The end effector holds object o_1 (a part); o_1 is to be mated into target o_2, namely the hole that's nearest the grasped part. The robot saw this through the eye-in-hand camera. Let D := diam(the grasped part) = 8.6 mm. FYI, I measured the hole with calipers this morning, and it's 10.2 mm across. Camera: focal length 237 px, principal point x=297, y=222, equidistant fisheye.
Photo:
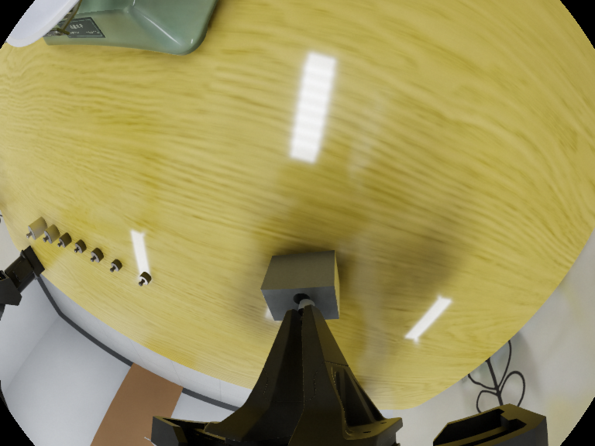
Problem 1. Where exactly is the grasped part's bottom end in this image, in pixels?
x=307, y=303
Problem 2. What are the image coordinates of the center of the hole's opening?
x=301, y=299
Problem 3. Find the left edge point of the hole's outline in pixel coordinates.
x=293, y=298
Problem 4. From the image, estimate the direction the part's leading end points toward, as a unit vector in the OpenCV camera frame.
[0.18, -0.50, 0.85]
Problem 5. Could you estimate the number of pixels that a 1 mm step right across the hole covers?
1.7
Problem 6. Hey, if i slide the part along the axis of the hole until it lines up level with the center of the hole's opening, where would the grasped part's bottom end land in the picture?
x=307, y=301
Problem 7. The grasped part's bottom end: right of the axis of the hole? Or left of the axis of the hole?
right
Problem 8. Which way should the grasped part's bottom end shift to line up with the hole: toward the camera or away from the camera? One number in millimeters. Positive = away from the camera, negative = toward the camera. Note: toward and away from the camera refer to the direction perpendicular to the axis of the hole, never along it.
-0.7
